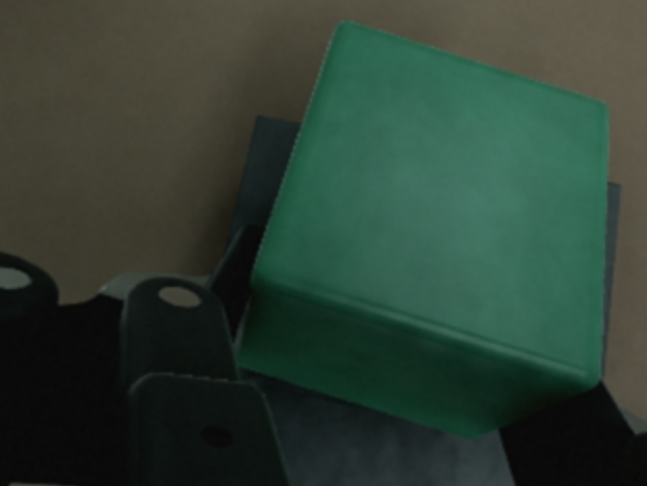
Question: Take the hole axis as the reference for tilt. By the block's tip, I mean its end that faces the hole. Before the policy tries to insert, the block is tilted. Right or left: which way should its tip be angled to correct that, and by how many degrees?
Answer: Right, 10.6 degrees

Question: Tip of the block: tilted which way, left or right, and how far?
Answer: 10.6° to the left

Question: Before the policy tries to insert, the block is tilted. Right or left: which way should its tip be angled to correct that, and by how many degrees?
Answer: Right, 10.6 degrees

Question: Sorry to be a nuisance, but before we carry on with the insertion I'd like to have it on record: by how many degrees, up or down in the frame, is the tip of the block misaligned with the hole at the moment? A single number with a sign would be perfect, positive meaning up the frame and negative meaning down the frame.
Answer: -16.2°

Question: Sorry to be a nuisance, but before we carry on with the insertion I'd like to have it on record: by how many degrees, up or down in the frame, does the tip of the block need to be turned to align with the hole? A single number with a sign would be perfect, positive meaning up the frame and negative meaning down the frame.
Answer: +16.2°

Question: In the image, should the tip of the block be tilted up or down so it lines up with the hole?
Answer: up

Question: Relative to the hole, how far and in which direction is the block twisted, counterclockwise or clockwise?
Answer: It's twisted 4.6° clockwise.
